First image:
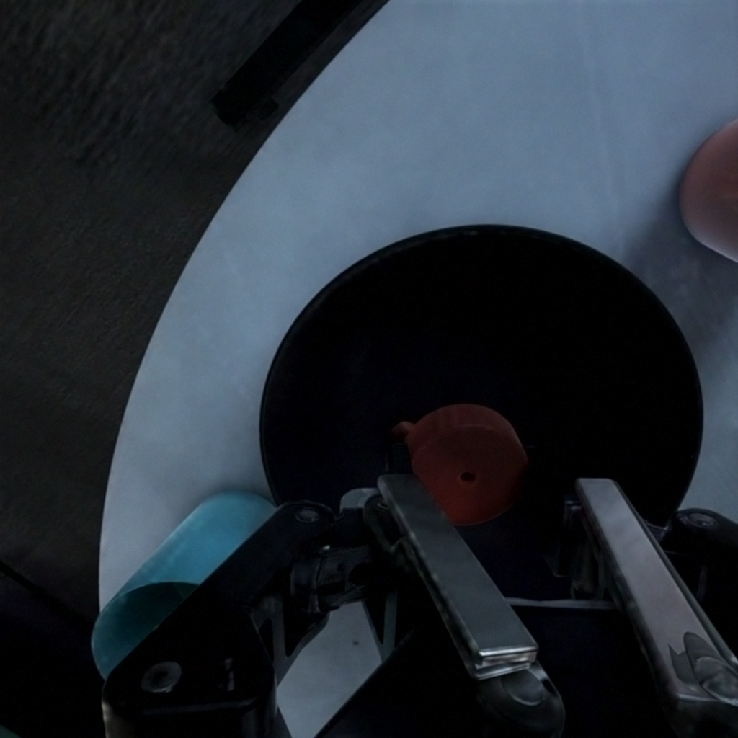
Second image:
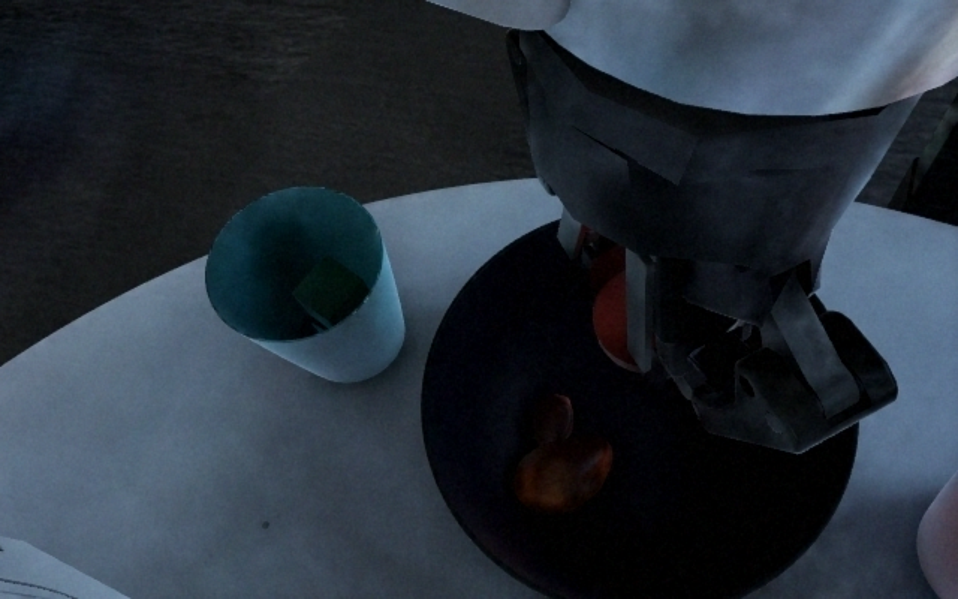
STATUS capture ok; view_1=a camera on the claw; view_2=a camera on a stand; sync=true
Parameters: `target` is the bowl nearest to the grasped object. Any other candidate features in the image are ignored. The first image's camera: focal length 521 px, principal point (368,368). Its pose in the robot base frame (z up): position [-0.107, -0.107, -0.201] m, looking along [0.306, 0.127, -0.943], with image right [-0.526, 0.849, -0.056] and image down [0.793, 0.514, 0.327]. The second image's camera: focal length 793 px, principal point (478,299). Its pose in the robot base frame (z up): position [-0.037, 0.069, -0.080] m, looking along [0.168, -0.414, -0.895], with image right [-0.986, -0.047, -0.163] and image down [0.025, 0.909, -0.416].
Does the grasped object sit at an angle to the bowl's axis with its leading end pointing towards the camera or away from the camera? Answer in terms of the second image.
away

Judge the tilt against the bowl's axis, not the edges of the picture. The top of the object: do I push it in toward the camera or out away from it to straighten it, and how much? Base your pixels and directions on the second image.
Out away from the camera, 7 degrees

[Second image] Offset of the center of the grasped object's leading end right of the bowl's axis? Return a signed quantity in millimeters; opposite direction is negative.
+6

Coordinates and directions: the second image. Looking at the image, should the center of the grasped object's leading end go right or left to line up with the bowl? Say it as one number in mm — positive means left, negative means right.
+6

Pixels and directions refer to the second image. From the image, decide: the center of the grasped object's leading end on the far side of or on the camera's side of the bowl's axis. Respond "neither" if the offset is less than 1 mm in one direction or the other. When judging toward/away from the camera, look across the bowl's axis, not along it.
far side
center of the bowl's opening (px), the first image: (472,448)
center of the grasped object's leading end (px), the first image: (459,453)
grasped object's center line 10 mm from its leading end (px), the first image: (465,472)
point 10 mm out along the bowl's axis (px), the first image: (475,461)
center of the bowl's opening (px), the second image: (628,389)
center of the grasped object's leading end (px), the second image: (647,323)
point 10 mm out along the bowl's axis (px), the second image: (628,380)
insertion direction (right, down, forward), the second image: [0.16, 0.42, 0.89]
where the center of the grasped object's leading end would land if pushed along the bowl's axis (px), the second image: (645,353)
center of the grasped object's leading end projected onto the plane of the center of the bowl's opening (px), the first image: (450,414)
